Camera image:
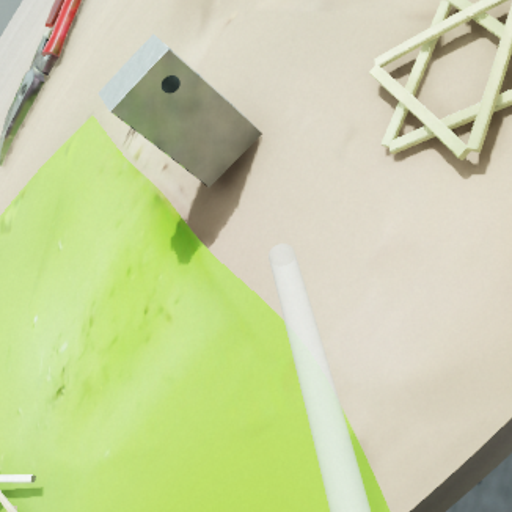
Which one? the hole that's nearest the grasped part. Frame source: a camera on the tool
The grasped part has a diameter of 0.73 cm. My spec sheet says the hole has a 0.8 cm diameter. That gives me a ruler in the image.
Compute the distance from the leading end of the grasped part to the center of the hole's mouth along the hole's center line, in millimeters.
124.7 mm

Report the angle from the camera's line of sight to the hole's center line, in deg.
28°

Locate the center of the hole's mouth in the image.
[170, 84]

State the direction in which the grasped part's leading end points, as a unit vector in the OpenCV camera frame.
[-0.11, -0.69, 0.71]

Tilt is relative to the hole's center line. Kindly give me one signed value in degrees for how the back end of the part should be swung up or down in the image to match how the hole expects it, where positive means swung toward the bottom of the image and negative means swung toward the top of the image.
+4°

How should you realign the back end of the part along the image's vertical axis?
Tilt it down

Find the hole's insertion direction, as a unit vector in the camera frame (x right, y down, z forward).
[-0.38, -0.68, 0.62]

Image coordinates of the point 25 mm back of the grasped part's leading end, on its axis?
[297, 310]

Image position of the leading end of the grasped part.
[281, 255]

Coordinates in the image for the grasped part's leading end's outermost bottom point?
[281, 266]

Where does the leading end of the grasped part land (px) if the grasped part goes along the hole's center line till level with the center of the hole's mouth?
[149, 88]

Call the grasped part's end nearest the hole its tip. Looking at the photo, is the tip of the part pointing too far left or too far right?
It's pointing too far right.
